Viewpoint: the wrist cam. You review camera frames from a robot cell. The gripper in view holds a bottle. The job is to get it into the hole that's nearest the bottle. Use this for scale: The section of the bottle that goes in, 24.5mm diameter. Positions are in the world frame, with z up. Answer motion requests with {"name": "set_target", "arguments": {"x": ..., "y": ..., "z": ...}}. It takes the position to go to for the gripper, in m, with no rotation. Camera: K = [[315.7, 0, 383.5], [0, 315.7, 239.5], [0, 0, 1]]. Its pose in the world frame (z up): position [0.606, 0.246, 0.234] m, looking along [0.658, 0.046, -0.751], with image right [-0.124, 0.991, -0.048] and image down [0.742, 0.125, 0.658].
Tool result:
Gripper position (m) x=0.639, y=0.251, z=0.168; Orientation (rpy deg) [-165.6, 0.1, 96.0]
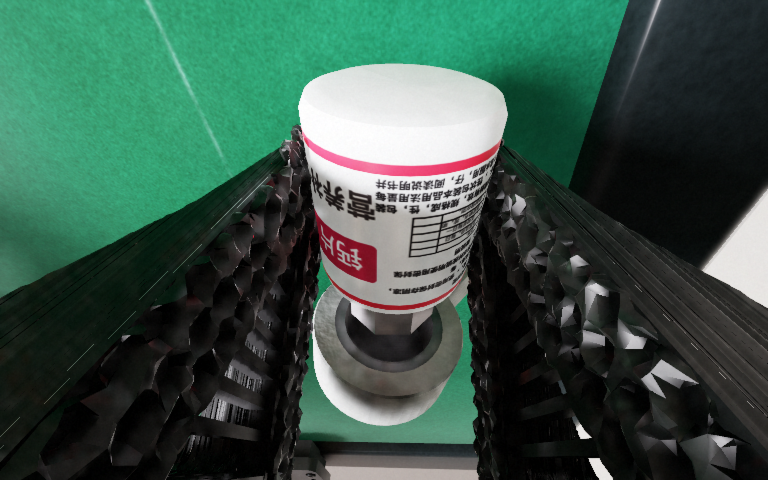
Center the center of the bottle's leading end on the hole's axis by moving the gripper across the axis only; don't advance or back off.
{"name": "set_target", "arguments": {"x": 0.639, "y": 0.251, "z": 0.172}}

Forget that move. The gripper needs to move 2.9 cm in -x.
{"name": "set_target", "arguments": {"x": 0.610, "y": 0.251, "z": 0.168}}
